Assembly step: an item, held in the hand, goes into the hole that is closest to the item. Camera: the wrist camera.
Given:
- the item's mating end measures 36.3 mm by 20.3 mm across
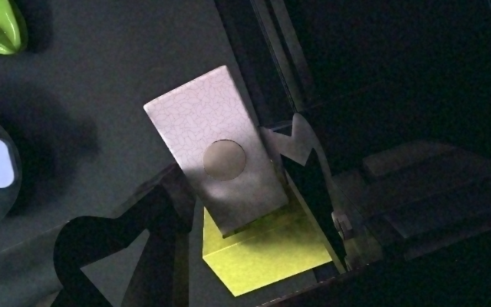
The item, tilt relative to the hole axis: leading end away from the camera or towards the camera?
Towards

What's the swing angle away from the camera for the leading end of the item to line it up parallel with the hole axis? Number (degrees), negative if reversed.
9

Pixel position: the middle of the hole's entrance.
(253,210)

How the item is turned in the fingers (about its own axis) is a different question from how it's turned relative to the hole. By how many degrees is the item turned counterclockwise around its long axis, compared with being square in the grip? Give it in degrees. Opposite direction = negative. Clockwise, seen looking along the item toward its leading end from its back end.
5

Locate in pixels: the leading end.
(252,209)

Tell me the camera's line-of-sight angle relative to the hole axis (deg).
48

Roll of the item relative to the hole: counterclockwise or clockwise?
Counterclockwise

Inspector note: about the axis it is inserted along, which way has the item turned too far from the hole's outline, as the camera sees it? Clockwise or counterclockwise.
counterclockwise

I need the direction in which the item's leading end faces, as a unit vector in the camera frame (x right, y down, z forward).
[0.42, 0.84, 0.35]

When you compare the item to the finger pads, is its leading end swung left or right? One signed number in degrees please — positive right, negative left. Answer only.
2

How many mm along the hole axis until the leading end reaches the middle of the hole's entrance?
3.3 mm

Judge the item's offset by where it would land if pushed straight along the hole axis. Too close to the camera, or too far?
Too close.

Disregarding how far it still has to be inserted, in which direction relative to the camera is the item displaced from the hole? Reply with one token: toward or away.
toward

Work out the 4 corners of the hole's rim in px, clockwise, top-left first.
(221,210), (280,185), (291,211), (222,239)

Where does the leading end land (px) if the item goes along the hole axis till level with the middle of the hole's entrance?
(255,213)

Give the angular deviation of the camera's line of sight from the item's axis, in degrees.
57

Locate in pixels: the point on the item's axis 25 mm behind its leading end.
(231,169)
